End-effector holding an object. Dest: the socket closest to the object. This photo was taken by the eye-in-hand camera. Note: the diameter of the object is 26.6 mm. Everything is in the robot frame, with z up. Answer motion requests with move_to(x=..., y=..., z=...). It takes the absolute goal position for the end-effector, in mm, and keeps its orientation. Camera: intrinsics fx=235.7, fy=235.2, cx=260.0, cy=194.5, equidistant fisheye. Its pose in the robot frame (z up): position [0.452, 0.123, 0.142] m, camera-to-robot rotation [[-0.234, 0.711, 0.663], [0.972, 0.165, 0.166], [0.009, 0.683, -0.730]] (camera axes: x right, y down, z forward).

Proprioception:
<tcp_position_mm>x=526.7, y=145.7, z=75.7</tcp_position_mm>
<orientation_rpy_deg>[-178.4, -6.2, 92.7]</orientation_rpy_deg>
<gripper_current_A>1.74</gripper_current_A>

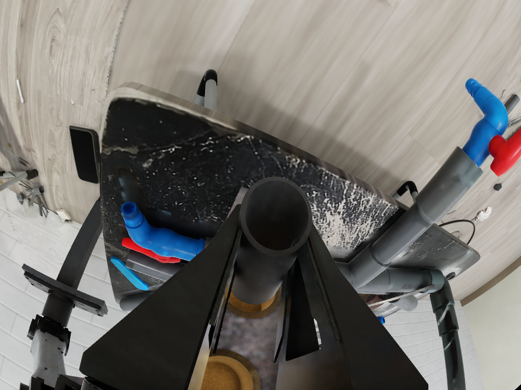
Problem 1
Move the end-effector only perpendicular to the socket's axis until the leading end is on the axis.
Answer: move_to(x=526.7, y=144.9, z=77.3)
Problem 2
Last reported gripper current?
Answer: 1.74 A
